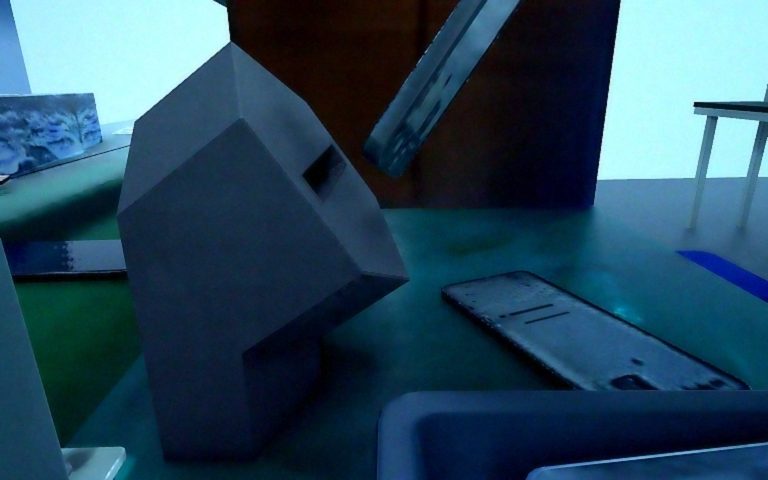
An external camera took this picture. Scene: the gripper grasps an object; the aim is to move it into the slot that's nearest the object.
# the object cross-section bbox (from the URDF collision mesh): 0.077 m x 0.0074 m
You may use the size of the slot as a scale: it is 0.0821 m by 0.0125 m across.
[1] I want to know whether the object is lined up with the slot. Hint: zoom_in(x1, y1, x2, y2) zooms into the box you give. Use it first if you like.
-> zoom_in(230, 0, 660, 430)
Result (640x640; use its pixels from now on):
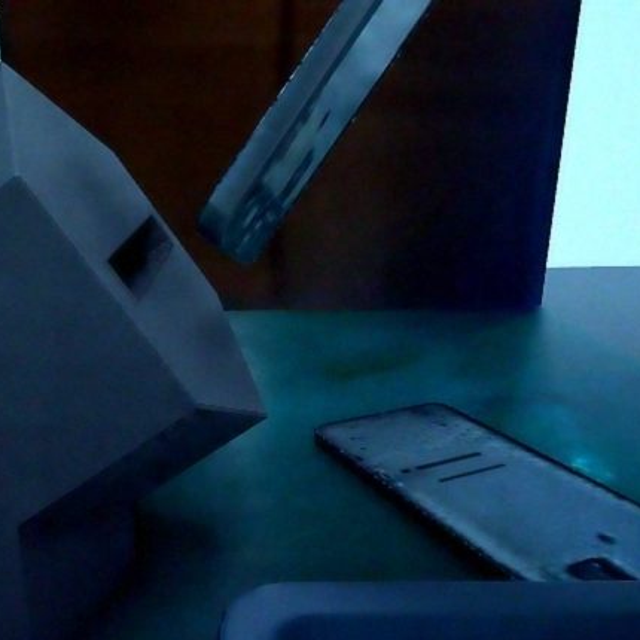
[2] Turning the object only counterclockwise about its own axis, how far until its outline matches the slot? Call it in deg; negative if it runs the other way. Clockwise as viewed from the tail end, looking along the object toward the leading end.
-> 16.0
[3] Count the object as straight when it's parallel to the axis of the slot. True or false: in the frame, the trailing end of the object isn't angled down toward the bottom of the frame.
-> True
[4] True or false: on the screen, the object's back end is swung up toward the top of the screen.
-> True
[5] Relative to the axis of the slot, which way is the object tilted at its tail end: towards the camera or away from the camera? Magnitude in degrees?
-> Away, 7.8°
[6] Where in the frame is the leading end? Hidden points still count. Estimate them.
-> (224, 252)
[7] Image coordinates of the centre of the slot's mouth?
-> (146, 251)
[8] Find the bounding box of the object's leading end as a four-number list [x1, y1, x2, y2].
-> [194, 232, 246, 267]
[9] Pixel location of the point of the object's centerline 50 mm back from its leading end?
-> (326, 104)
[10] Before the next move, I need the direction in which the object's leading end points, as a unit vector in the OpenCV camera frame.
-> [-0.57, 0.81, 0.12]
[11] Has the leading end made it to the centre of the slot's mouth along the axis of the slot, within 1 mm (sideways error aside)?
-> No
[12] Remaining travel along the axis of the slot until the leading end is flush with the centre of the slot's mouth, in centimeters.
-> 1.9 cm
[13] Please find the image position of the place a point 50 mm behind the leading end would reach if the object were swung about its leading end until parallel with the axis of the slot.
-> (373, 147)
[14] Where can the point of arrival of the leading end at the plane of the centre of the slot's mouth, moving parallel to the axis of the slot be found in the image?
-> (172, 289)
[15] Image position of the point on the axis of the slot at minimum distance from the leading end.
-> (198, 213)
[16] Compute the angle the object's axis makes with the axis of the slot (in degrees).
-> 21.3°
